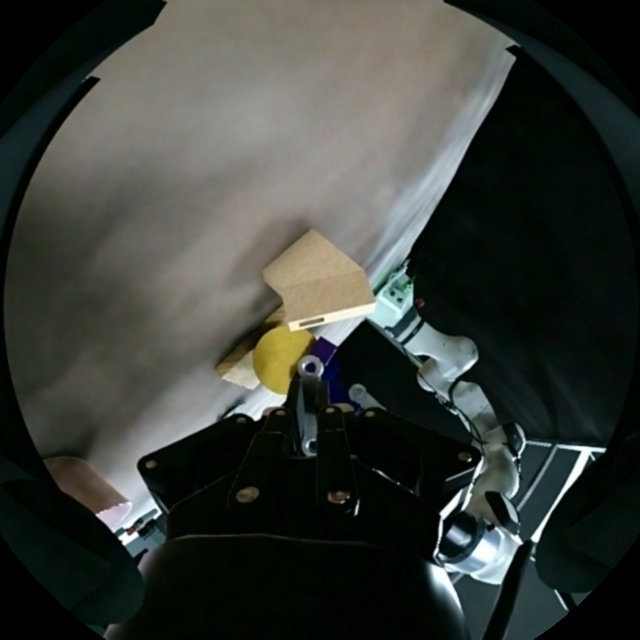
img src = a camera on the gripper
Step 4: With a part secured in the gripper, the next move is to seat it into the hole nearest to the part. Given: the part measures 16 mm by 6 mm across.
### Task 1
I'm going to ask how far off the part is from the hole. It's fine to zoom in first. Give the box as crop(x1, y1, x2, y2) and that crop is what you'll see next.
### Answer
crop(230, 260, 430, 460)
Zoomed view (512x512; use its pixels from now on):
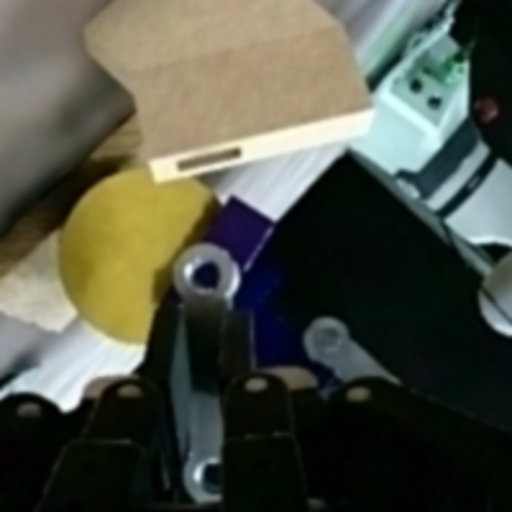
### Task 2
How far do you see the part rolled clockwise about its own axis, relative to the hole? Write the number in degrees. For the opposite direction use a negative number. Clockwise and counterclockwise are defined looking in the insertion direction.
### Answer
-12
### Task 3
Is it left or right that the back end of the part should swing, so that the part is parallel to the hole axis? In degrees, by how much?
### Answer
Right, 11°
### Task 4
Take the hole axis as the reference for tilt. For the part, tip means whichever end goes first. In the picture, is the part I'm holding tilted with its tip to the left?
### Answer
No
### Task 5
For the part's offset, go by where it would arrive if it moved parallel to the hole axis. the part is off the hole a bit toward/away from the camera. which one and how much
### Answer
away, 6 mm
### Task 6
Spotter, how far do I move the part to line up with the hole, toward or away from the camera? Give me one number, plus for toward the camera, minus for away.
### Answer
+6 mm
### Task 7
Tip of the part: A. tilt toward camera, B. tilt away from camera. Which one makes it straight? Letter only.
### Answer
B
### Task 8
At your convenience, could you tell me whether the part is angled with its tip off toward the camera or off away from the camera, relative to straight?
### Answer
Toward
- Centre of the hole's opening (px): (209, 159)
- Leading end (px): (204, 245)
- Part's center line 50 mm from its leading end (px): (214, 439)
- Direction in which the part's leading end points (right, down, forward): [-0.05, -0.96, 0.26]
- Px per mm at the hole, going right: 3.8
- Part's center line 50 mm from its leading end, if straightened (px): (253, 435)
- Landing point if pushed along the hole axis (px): (187, 174)
